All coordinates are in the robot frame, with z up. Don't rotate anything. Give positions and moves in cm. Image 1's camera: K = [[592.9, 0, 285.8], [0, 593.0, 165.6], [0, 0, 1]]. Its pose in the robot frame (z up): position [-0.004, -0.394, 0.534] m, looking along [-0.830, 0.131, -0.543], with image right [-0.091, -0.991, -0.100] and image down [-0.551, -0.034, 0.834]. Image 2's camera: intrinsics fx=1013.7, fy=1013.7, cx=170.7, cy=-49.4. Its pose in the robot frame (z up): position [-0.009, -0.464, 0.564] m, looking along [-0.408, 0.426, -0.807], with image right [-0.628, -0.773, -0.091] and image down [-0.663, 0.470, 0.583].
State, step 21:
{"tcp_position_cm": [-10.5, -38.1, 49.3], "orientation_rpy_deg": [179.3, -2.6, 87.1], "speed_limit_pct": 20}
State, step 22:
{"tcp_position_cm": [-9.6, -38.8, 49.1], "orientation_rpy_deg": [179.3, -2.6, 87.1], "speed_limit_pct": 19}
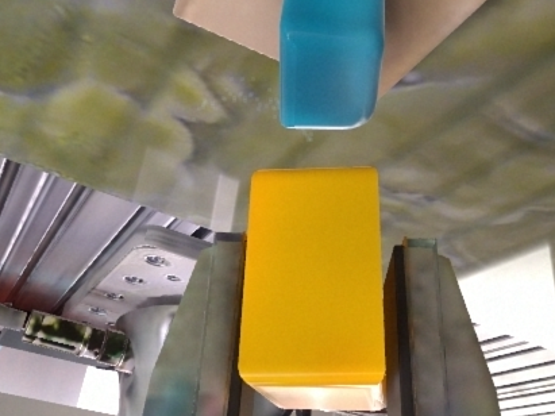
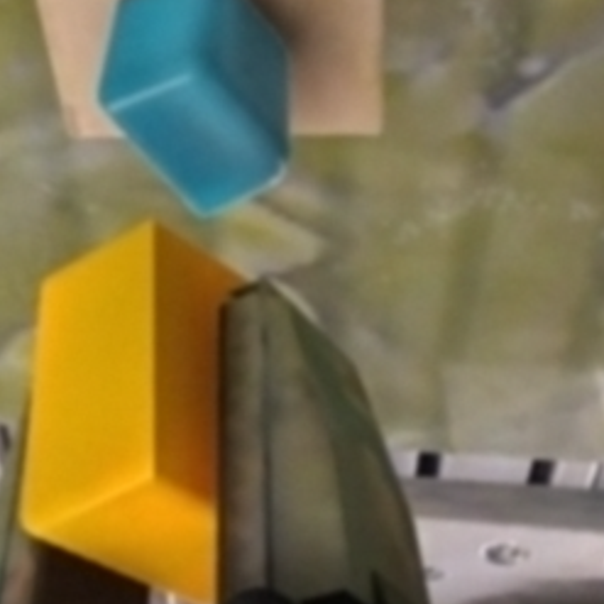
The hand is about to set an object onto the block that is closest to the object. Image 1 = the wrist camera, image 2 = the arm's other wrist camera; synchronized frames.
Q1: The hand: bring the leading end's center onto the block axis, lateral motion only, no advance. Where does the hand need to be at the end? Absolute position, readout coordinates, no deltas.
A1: [-9.8, -38.7, 49.1]
